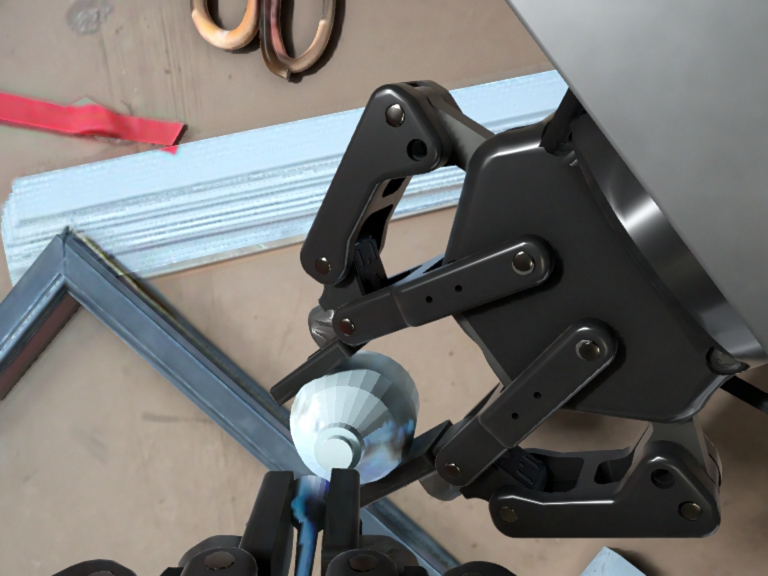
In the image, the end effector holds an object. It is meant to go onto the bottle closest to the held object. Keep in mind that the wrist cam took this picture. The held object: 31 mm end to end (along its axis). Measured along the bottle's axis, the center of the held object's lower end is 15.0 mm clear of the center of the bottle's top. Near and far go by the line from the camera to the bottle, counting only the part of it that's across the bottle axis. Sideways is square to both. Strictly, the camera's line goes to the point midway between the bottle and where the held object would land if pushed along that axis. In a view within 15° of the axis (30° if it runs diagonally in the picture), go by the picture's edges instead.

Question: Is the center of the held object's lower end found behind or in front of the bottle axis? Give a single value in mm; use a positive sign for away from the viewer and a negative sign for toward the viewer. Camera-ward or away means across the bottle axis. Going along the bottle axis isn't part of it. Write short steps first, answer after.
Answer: Leading end at [312, 496], bottle at [335, 455]
Gap along the axis ≈ 15.0 mm
Pushed straight on, it lands at [321, 476]
Its miss has a component of 25.1 px away from the viewer
Scale that way ≈ 3.75 px/mm
Offset = 25.1 / 3.75 = 6.7 mm
Answer: 6.7
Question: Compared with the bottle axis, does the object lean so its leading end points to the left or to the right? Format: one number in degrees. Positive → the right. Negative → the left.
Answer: -13
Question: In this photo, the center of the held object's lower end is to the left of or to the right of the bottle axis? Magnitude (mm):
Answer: 0.9 mm left
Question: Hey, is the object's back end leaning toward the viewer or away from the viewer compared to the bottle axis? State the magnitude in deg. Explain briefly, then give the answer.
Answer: Leading end at [312, 496]
20 mm back along its center line: [302, 563]
If it were straight, that would be at [296, 529]
The difference has a component of 32.5 px away from the viewer
At about 4.61 px/mm, that's 32.5 / 4.61 = 7.0 mm
Its back end leans asin(7.0 / 20) = 20° that way, so its leading end points toward the viewer
Answer: 20° away
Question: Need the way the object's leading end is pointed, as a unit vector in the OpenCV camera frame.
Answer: [0.00, -0.44, 0.90]
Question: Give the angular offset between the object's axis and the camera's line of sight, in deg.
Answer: 44
